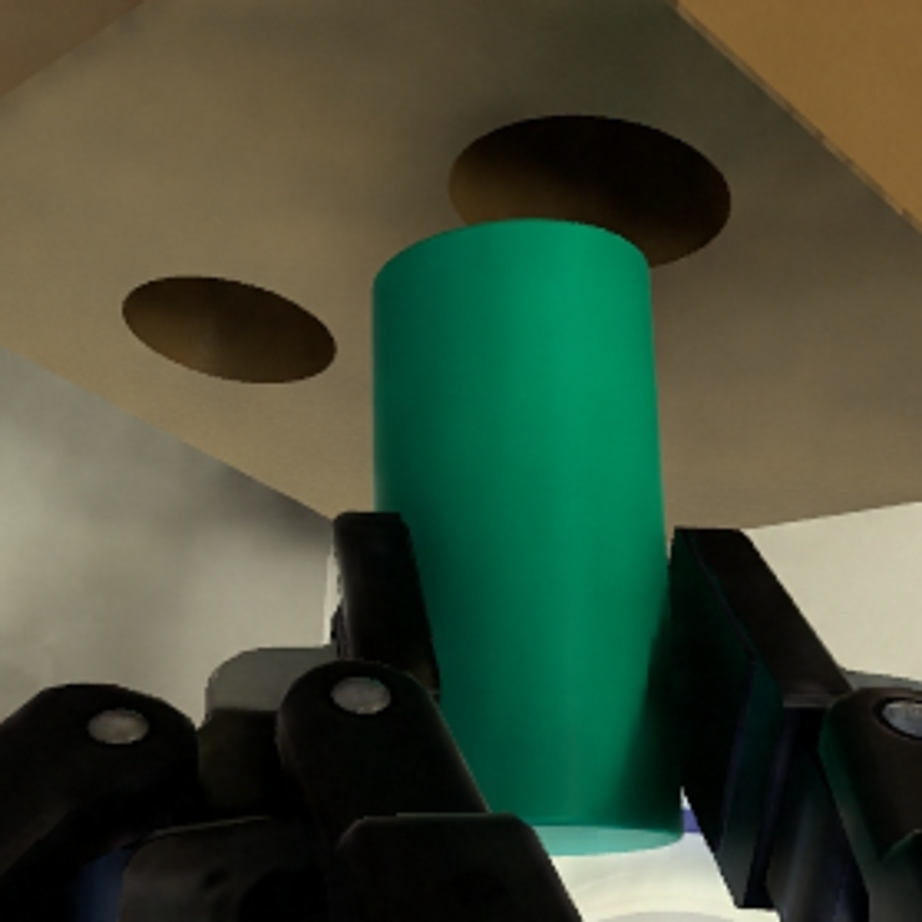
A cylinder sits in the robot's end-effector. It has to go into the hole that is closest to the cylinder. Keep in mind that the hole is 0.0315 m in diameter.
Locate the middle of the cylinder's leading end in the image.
[507, 280]

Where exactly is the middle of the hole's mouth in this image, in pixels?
[586, 199]

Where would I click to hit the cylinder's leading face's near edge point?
[518, 215]

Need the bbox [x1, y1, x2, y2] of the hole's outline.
[447, 115, 730, 271]

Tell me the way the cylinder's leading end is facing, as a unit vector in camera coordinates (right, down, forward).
[0.01, -0.96, 0.29]

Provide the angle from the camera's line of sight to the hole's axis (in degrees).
56.8°

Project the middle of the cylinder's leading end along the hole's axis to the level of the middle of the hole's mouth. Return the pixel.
[526, 176]

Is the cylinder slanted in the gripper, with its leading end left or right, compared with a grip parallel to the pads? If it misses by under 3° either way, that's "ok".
ok

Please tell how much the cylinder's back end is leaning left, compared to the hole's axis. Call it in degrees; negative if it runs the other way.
-11.1

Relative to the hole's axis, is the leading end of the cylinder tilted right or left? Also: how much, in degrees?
left, 11.1°

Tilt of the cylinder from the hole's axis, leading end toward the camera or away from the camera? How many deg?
toward, 4.5°

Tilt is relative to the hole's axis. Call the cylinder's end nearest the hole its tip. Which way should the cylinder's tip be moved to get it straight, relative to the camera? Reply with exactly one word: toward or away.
away
